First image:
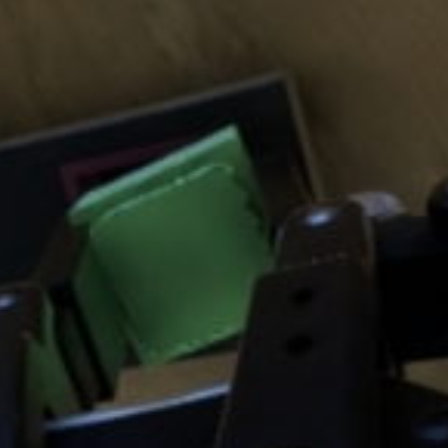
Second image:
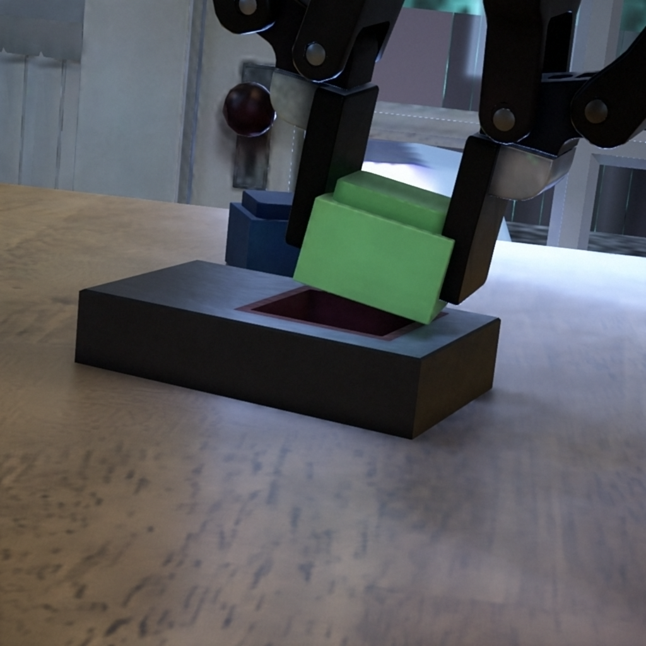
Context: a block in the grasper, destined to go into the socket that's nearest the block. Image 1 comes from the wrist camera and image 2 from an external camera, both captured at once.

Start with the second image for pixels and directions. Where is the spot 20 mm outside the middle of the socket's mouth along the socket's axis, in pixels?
(353, 225)
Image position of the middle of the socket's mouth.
(344, 311)
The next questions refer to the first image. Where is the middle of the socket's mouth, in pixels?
(170, 235)
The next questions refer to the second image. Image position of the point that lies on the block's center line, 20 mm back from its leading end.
(398, 207)
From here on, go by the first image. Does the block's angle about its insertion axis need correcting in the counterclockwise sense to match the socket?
No.
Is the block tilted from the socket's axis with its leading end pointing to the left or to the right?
Left
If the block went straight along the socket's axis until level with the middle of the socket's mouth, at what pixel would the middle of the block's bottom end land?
(199, 224)
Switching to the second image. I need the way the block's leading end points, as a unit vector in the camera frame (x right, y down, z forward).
[-0.27, 0.93, 0.24]
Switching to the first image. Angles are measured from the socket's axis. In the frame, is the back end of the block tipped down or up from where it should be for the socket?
up
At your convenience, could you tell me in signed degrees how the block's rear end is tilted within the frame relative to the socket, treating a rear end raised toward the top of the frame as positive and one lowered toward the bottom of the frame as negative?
+5°
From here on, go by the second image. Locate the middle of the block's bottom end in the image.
(374, 291)
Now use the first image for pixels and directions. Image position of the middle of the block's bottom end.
(194, 233)
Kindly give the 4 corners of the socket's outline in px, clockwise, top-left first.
(74, 176), (227, 140), (268, 292), (117, 320)
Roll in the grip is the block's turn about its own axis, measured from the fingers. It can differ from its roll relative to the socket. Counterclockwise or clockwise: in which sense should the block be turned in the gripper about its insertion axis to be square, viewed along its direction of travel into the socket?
Clockwise
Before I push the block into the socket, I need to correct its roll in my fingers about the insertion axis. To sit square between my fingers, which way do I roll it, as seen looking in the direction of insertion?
Clockwise
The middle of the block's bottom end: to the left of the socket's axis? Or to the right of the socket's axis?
Right
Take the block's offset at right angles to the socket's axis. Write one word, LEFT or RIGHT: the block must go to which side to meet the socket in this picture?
LEFT
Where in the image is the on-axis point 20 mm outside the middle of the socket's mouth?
(145, 268)
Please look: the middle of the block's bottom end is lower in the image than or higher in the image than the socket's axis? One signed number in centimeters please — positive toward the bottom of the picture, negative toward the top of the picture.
-0.27
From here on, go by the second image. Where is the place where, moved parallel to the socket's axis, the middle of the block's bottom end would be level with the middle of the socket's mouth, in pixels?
(371, 315)
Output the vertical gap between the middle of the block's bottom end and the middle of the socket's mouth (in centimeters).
0.58 cm
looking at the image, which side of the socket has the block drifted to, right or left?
right
